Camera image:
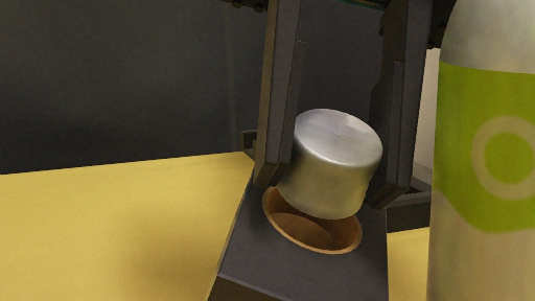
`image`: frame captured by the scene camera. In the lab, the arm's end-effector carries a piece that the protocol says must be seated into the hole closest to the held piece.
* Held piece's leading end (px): (318, 190)
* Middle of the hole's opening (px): (312, 215)
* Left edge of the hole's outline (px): (268, 193)
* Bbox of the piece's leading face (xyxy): [274, 161, 361, 222]
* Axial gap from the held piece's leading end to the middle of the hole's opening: 11.1 mm
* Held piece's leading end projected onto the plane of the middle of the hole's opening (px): (305, 216)
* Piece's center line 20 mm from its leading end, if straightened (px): (342, 139)

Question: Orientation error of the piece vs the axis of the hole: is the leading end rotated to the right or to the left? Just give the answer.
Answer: Right

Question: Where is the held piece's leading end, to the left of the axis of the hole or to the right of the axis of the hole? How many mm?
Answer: Left, 2.0 mm

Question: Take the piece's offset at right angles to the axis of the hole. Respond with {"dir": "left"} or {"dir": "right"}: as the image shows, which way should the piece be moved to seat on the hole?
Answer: {"dir": "right"}

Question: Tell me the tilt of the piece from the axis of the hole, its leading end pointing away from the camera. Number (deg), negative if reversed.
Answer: 6

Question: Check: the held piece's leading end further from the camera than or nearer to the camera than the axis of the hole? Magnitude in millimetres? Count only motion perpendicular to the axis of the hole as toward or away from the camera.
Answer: Nearer, 2.0 mm

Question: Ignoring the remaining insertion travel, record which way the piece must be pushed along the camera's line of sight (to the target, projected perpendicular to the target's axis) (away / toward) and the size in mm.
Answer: Away, 2.0 mm
